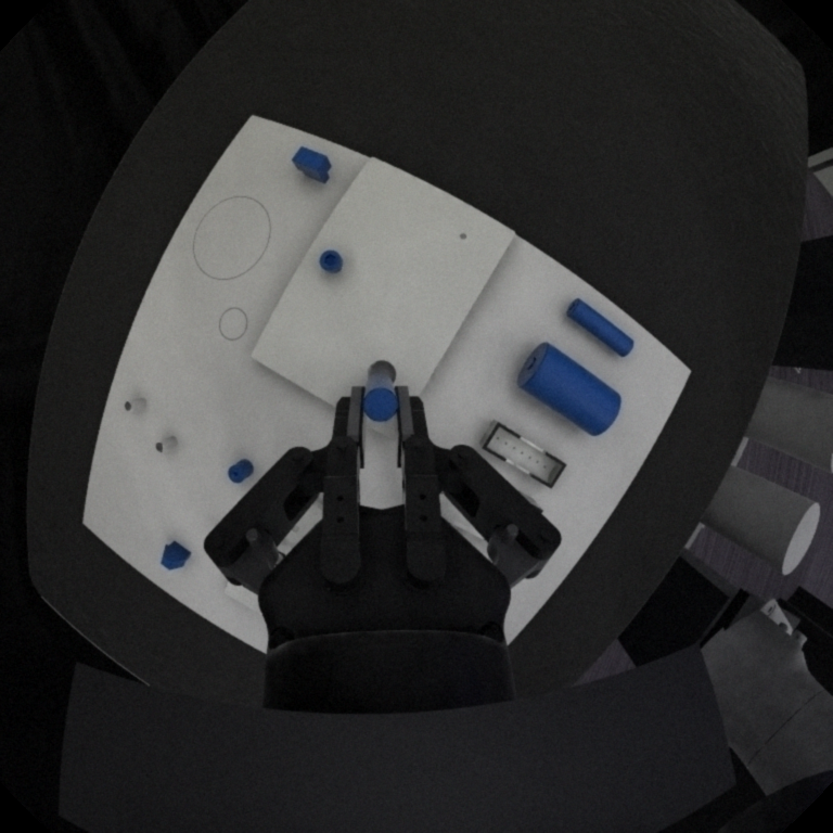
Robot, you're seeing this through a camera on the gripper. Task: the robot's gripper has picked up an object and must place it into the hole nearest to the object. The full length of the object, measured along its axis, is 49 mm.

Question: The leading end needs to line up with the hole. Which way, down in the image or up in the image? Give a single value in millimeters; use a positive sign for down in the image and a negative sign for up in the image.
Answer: -6.6
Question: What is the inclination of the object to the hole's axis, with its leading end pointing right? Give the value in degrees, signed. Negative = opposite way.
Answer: -5.9
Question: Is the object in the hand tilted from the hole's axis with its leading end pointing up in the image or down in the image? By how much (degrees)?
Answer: 5.6° up
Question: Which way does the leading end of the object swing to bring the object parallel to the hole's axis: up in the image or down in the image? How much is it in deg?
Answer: 5.6° down
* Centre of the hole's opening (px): (381, 374)
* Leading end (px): (379, 386)
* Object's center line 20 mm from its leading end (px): (379, 393)
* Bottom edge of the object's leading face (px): (379, 400)
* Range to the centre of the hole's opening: 22.5 cm
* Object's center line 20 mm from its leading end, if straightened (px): (375, 389)
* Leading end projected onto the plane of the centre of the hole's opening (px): (380, 386)
